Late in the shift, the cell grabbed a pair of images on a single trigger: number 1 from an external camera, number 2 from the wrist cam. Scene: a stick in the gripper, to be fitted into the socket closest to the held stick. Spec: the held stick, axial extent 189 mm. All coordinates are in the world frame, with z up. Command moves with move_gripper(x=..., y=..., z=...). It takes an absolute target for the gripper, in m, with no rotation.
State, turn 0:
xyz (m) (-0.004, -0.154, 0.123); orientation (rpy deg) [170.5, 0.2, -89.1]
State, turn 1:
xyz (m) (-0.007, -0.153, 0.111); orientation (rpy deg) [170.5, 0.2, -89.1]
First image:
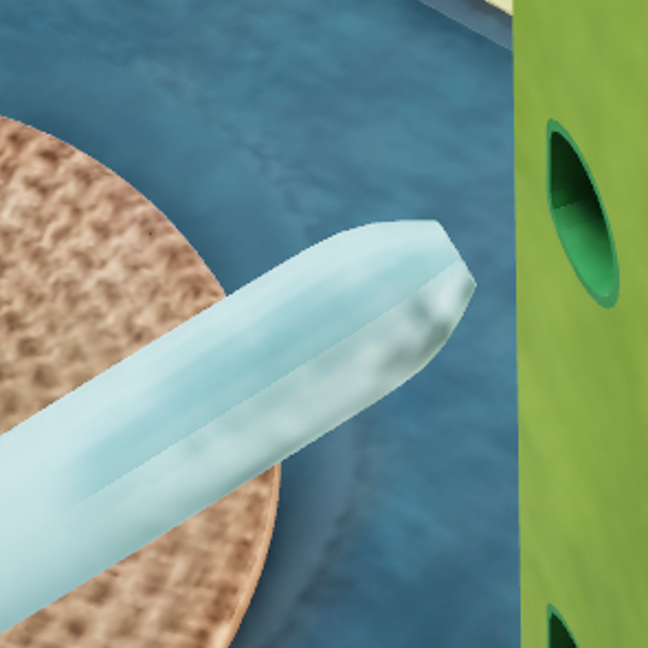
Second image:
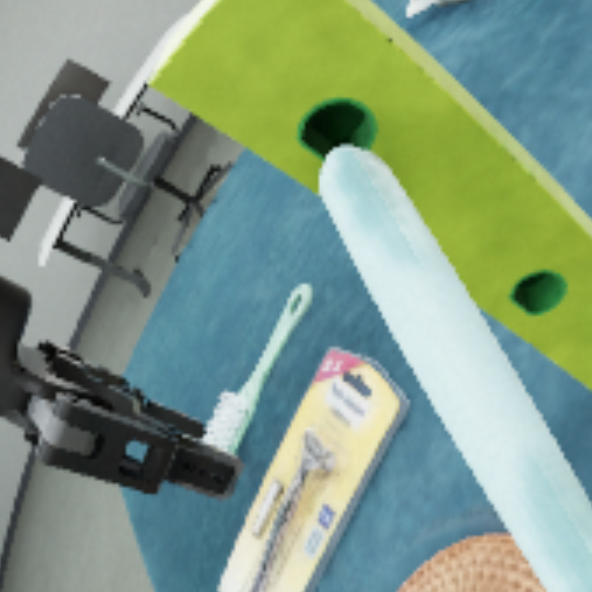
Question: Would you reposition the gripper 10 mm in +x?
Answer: move_gripper(x=0.003, y=-0.153, z=0.111)

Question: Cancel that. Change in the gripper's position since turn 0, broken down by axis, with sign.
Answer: (-0.003, 0.001, -0.012)
